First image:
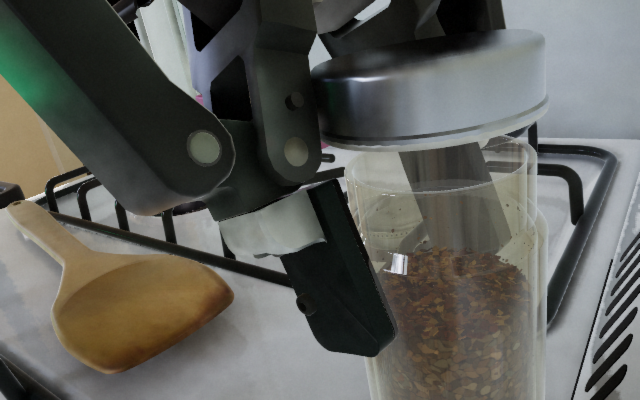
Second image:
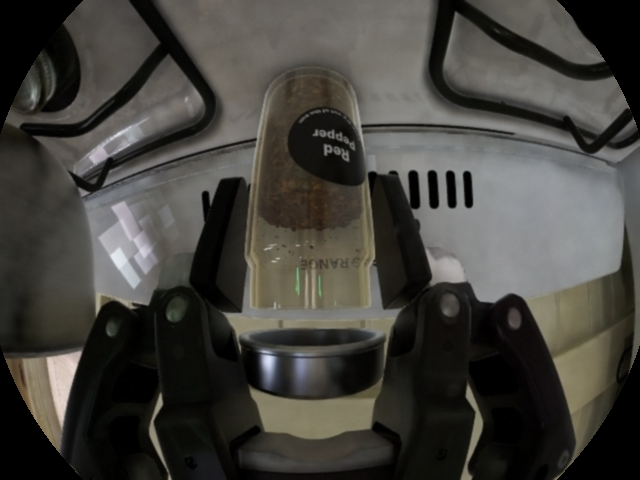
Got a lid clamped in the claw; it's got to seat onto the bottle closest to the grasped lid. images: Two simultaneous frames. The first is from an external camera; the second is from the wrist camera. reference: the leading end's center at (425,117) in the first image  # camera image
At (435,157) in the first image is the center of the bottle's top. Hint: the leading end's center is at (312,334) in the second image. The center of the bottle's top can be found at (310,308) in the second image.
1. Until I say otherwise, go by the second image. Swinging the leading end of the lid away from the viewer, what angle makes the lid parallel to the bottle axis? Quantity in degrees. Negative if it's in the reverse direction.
-1
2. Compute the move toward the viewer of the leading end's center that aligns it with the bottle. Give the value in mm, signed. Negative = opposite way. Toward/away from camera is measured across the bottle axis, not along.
-2.0
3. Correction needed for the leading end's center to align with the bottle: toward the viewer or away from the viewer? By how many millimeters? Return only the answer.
2.0 mm away
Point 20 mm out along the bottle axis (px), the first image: (427,60)
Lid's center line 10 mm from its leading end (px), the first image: (421,68)
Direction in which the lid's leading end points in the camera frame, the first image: [0.17, 0.92, 0.36]
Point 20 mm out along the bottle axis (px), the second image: (311,367)
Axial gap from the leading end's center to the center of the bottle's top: 8.4 mm
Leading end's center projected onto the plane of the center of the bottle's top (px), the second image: (311,308)
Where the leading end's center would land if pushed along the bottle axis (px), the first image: (429,156)
